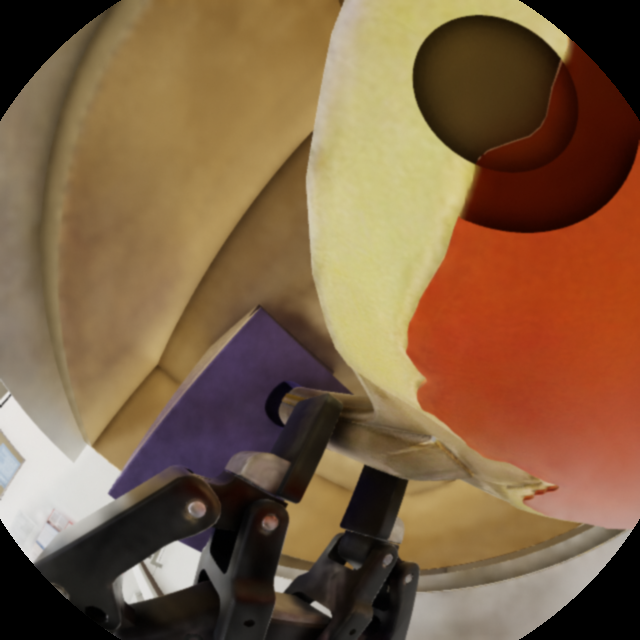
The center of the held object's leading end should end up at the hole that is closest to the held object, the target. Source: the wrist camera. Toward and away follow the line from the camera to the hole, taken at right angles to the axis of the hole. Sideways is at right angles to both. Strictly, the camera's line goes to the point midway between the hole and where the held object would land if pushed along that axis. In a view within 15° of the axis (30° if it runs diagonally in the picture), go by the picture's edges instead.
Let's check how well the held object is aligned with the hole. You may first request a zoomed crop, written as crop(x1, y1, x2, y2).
crop(210, 280, 470, 540)
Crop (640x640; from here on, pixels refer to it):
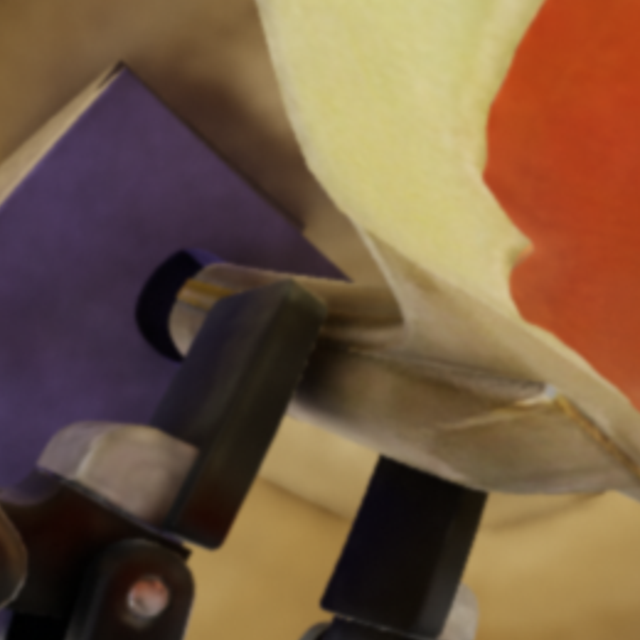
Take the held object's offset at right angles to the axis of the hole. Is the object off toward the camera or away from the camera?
away from the camera
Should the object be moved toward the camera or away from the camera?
toward the camera
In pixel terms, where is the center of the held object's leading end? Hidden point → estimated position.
(234, 329)
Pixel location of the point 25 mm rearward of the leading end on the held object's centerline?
(286, 346)
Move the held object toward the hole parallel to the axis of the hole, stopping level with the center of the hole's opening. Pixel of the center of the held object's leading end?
(212, 320)
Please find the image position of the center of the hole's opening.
(206, 318)
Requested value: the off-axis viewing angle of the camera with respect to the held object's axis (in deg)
26
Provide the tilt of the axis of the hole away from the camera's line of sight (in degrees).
23
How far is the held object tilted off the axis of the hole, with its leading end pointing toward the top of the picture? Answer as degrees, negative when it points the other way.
-2
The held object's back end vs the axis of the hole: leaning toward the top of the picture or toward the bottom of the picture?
up
